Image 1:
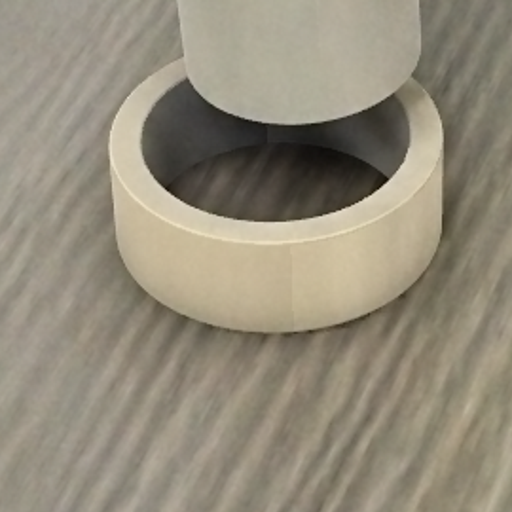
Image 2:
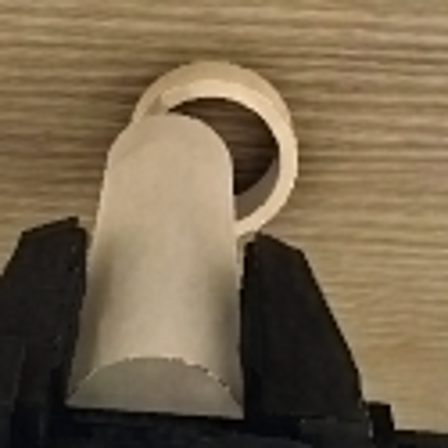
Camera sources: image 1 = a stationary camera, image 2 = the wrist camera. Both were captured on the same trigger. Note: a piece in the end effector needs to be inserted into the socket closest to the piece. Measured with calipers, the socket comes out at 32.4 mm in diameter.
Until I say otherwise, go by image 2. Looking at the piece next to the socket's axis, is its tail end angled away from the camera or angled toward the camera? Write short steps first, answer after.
If it were straight, the piece would be seen about 24° from end-on
It's seen about 27° from end-on
Its tail end leans 27 - 24 = 3° away from the camera, so its leading end points toward the camera
Answer: Away
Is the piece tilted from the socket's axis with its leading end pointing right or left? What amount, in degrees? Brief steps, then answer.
Leading end at (169, 170)
50 mm back along its center line: (161, 290)
If it were straight, that would be at (159, 278)
The difference has a component of 3.0 px right
At about 5.3 px/mm, that's 3.0 / 5.3 = 0.6 mm
Its tail end leans asin(0.6 / 50) = 1° that way, so its leading end points left
Answer: 1° left
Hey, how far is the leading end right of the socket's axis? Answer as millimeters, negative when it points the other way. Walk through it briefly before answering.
Leading end at (169, 170), socket at (211, 162)
Gap along the axis ≈ 5.4 mm
Pushed straight in, it lands at (170, 161)
Its miss has a component of 41.0 px left
Scale that way ≈ 4.23 px/mm
Offset = 41.0 / 4.23 = 9.7 mm
Answer: -9.7
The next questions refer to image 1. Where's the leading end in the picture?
(302, 53)
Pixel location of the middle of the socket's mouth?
(274, 134)
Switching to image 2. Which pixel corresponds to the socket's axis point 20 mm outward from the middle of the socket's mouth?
(210, 199)
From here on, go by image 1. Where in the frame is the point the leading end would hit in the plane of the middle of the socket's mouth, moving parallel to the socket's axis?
(303, 88)
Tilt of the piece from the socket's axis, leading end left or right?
Right
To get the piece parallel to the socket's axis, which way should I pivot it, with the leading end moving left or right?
Left
